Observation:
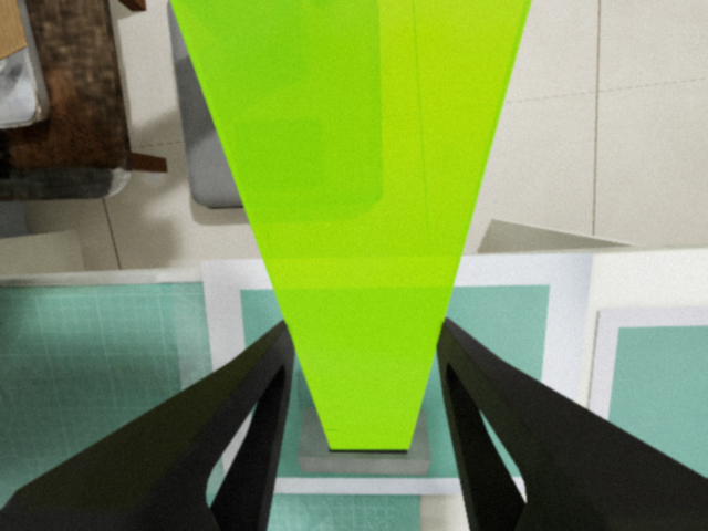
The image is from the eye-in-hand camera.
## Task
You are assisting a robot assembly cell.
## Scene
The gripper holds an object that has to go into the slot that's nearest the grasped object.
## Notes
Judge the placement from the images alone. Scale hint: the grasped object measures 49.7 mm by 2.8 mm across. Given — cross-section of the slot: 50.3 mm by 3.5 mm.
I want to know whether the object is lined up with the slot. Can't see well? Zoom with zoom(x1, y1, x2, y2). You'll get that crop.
zoom(210, 230, 490, 510)
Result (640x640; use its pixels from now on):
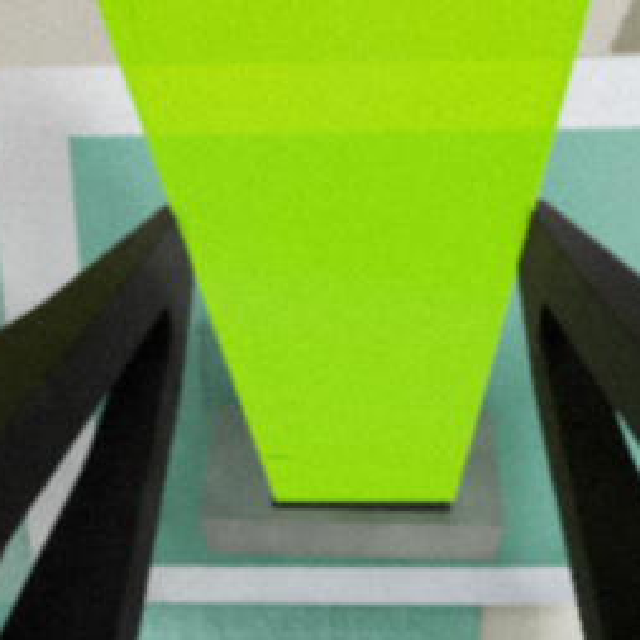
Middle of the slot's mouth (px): (360, 503)
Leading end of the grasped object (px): (364, 496)
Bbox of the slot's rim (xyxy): [271, 494, 451, 512]
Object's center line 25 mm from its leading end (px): (363, 470)
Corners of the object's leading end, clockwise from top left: (277, 491), (452, 490), (452, 501), (277, 502)
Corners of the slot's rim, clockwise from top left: (272, 494), (450, 499), (451, 512), (271, 507)
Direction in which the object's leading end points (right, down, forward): [0.05, 0.66, 0.75]
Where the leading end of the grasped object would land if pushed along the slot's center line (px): (364, 501)

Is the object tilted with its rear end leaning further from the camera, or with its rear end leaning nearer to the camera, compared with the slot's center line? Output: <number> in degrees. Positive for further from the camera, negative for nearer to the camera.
-6

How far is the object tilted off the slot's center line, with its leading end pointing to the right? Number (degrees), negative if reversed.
1

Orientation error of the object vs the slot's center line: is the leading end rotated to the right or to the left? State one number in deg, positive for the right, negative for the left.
1
